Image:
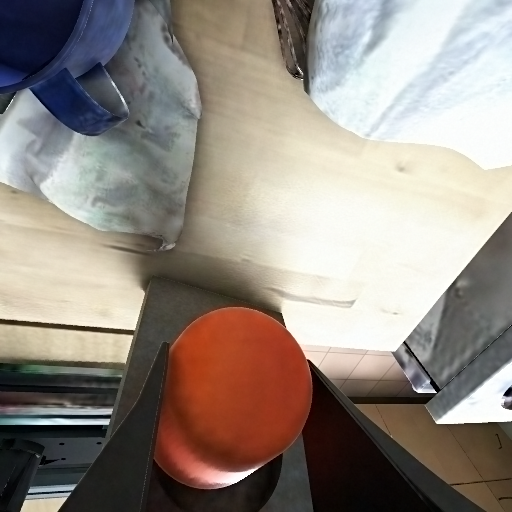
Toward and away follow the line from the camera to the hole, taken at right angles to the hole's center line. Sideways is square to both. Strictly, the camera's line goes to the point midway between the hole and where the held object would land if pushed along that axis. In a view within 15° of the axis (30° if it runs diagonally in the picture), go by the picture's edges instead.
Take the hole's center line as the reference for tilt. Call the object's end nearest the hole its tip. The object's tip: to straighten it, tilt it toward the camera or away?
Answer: Toward, by 17°.

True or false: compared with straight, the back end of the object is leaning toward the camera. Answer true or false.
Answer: true

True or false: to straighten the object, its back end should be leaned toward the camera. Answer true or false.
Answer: false

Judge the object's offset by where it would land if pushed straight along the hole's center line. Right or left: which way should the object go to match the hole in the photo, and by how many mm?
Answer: Right, 12.0 mm

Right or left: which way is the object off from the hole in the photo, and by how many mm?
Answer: Left, 12.0 mm
